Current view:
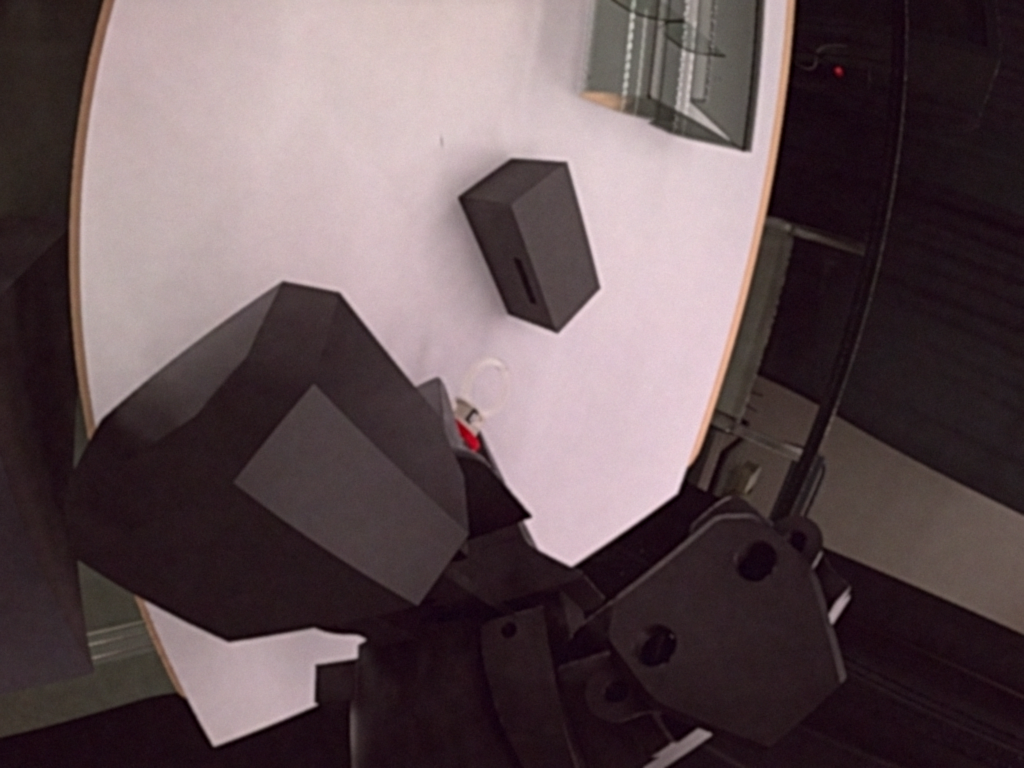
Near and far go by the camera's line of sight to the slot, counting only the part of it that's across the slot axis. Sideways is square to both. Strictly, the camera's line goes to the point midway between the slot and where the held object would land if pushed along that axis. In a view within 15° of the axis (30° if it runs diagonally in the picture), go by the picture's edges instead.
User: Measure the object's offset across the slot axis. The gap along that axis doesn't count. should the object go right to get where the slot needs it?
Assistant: no
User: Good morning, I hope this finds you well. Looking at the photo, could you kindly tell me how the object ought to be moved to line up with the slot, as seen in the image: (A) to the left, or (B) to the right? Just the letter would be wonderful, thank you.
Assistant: A
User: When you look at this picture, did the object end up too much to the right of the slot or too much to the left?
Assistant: right
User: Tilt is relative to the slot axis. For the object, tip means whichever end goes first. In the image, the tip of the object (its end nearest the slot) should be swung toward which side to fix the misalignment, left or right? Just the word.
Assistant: right
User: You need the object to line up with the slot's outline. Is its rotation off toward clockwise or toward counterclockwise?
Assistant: It's off toward counterclockwise.
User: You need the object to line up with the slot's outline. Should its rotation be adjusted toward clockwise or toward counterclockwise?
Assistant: It should be adjusted toward clockwise.
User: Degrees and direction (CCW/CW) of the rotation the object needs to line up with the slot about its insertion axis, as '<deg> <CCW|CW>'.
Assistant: 8 CW
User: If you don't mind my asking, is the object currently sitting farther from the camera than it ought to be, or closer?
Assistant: farther
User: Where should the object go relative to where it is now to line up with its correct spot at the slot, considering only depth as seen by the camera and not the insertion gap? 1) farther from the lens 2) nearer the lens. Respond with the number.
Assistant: 2
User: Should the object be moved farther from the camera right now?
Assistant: No
